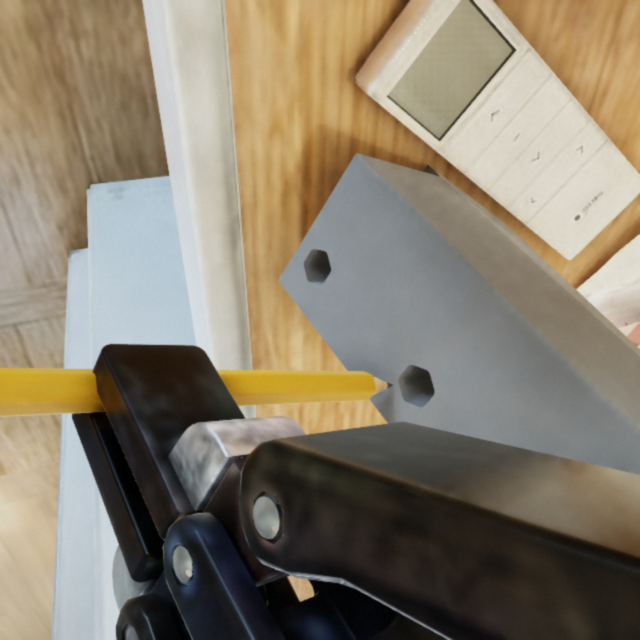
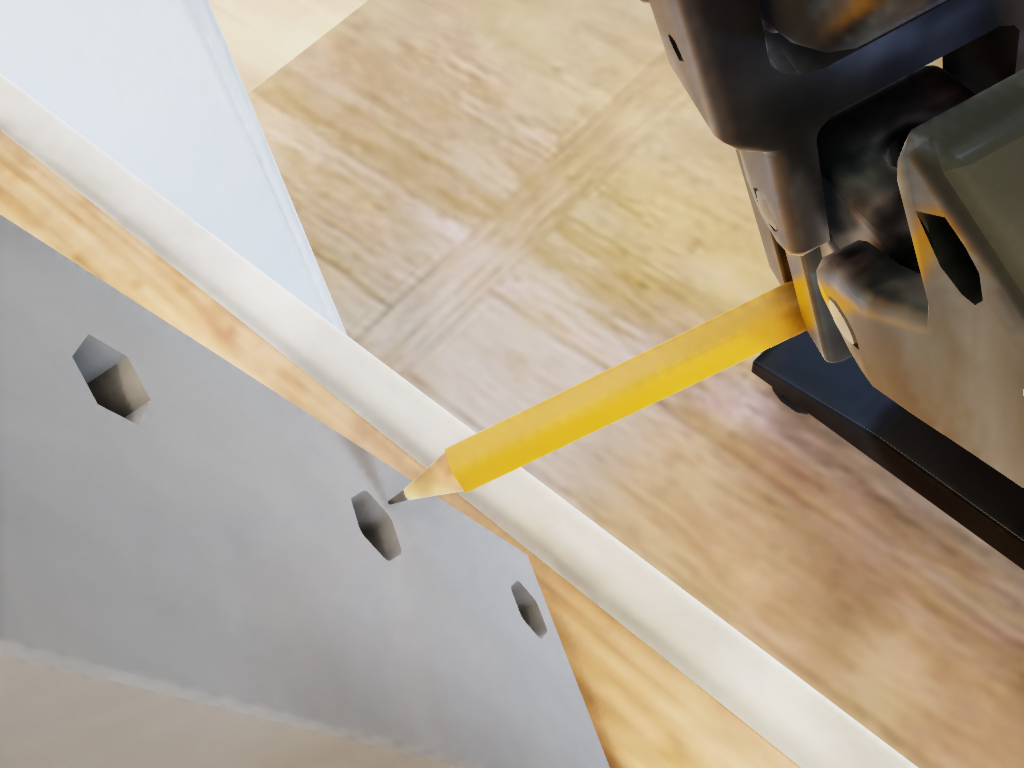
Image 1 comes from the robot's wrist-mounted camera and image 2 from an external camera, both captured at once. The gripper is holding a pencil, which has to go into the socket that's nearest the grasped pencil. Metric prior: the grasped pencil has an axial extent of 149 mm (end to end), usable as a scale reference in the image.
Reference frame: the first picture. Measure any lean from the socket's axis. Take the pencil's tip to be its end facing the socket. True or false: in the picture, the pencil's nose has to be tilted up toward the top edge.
True
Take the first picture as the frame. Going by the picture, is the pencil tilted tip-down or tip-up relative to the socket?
tip-down
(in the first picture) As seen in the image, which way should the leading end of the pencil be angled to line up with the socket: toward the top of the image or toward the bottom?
top
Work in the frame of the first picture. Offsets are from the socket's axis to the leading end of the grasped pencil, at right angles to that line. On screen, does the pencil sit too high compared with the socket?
Yes
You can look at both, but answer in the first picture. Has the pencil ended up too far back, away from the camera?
Yes
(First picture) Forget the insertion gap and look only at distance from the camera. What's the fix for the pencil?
Move it toward the camera.
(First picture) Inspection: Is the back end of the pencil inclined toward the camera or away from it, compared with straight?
The back end is inclined 2° away from the camera.
